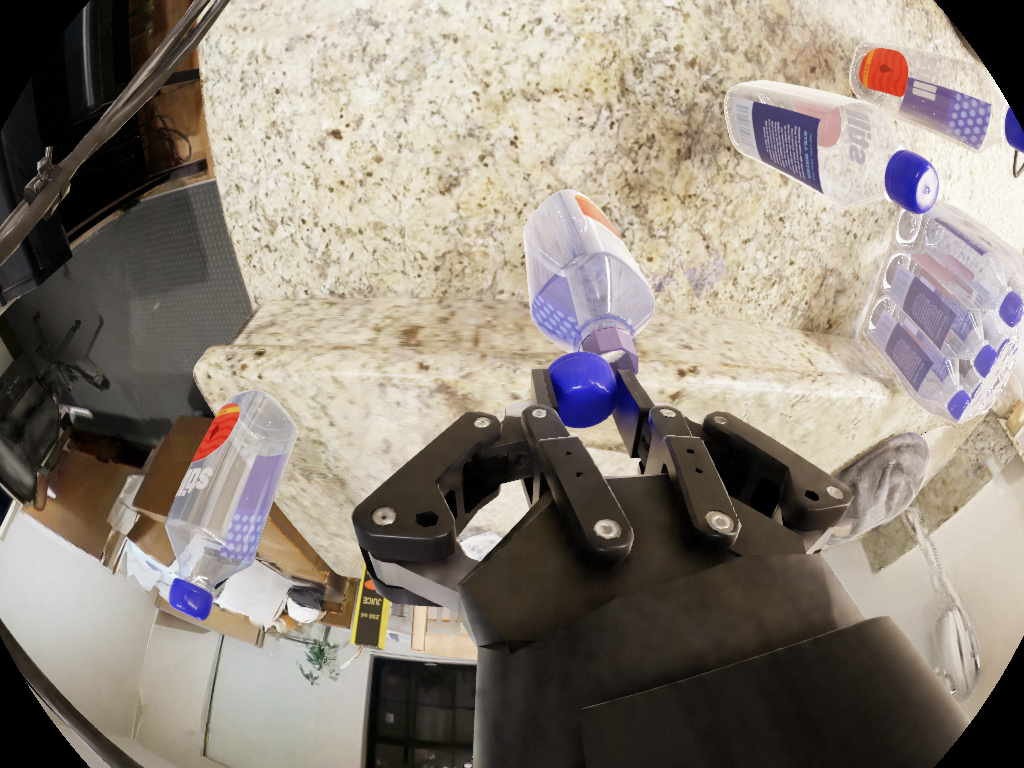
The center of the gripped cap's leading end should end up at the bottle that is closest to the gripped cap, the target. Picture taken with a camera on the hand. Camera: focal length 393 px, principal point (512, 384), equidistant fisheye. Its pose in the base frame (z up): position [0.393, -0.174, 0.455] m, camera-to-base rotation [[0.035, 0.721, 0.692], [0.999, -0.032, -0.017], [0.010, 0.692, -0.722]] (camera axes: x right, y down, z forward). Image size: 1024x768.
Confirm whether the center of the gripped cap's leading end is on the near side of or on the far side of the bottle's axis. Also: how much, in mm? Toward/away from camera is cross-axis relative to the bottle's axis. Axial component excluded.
Near side, 6 mm
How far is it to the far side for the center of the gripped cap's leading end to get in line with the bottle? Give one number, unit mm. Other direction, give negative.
6
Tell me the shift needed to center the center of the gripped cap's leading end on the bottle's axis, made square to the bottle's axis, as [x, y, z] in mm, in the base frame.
[0.8, 17.7, 0.0]
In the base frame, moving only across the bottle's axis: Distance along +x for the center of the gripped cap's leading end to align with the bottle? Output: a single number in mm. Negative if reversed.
1
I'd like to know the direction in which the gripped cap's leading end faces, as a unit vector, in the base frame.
[0.00, 0.00, -1.00]
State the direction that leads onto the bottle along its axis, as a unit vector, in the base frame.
[0.00, 0.00, -1.00]
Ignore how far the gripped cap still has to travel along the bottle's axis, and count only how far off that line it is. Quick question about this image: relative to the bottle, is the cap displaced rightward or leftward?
It's displaced leftward.
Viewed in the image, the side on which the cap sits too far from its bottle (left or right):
Left
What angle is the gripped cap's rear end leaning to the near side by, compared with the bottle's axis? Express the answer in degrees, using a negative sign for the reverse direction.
0
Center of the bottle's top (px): (613, 369)
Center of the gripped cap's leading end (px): (577, 376)
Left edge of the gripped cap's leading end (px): (544, 384)
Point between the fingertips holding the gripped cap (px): (579, 391)
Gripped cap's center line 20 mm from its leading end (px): (584, 408)
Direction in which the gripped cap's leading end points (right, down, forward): [-0.01, -0.69, 0.72]
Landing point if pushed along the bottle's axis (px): (576, 369)
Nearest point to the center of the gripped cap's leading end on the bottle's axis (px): (615, 376)
